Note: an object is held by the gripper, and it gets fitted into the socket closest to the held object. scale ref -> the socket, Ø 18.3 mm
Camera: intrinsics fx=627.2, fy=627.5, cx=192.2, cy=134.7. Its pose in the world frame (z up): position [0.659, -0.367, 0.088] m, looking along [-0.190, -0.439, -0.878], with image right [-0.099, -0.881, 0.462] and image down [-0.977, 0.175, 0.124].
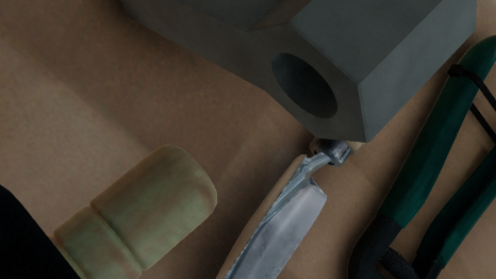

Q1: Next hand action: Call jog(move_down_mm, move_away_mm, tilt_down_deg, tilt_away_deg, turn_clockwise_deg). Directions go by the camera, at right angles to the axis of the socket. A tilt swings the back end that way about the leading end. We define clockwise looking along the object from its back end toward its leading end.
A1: jog(2.8, 3.3, 4, 0, 0)

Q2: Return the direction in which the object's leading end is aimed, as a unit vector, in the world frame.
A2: [0.47, -0.88, 0.03]

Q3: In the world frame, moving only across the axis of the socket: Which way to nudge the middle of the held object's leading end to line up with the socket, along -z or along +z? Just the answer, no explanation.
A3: -z

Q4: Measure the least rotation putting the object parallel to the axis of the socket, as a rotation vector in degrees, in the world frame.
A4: [1, 1, 3]

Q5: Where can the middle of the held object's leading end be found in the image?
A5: (197, 170)

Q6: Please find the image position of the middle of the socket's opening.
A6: (303, 86)

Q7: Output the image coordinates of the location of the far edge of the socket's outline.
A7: (290, 98)

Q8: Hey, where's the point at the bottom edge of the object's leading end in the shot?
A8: (221, 199)

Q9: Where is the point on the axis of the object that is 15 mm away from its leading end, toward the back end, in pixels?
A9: (138, 218)

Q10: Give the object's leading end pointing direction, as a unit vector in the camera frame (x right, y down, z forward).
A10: [0.75, -0.61, 0.27]

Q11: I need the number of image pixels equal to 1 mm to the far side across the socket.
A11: 2.1

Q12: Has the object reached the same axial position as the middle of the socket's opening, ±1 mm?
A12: no

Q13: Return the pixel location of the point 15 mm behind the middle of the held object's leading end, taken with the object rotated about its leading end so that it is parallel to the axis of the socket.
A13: (142, 222)

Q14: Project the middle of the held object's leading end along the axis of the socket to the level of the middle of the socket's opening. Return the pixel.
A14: (299, 72)
